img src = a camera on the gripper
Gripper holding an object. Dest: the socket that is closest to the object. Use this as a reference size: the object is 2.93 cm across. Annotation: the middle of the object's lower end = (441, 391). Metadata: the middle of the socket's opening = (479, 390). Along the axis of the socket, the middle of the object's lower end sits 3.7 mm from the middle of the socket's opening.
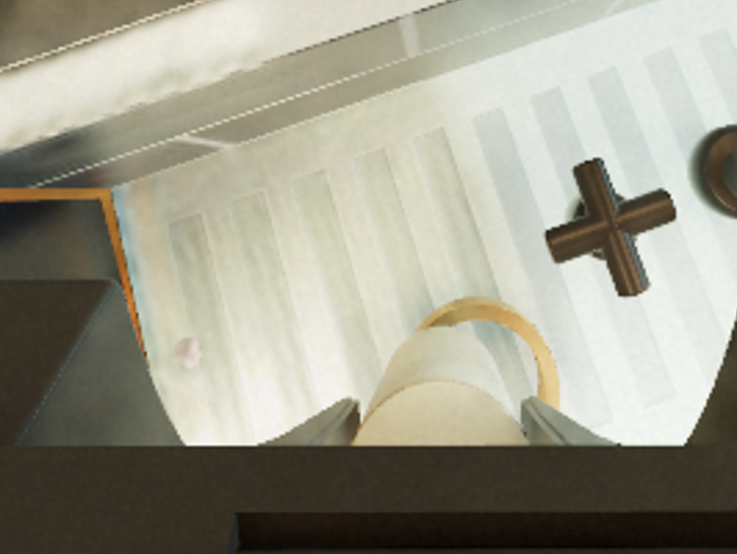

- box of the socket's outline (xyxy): [415, 320, 544, 463]

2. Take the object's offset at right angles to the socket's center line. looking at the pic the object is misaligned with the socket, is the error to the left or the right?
to the left

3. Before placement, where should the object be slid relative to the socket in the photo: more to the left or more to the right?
It should be slid more to the right.

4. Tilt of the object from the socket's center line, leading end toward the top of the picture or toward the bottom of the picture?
down
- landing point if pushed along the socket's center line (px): (441, 387)
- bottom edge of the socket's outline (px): (480, 465)
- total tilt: 3.4 degrees
